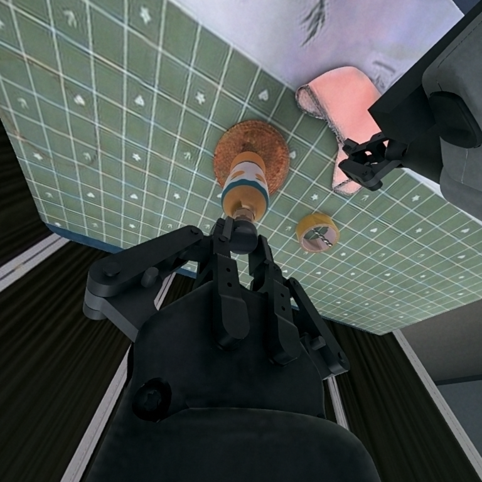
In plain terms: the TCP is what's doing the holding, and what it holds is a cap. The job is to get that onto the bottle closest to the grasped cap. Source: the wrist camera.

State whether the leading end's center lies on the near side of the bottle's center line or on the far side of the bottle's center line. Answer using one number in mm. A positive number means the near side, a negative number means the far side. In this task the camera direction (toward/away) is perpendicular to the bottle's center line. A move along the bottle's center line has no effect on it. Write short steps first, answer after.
Leading end at (242, 232), bottle at (242, 223)
Gap along the axis ≈ 21.2 mm
Pushed straight on, it lands at (243, 220)
Its miss has a component of 3.7 px to the near side
Scale that way ≈ 0.77 px/mm
Offset = 3.7 / 0.77 = 4.8 mm
Final answer: +4.8
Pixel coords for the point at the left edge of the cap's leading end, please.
(227, 230)
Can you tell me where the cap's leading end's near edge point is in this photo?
(243, 218)
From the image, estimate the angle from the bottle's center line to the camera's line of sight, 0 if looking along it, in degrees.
34
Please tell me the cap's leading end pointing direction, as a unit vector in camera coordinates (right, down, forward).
[0.06, -0.59, 0.80]
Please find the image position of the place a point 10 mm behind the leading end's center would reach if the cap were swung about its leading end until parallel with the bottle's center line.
(241, 238)
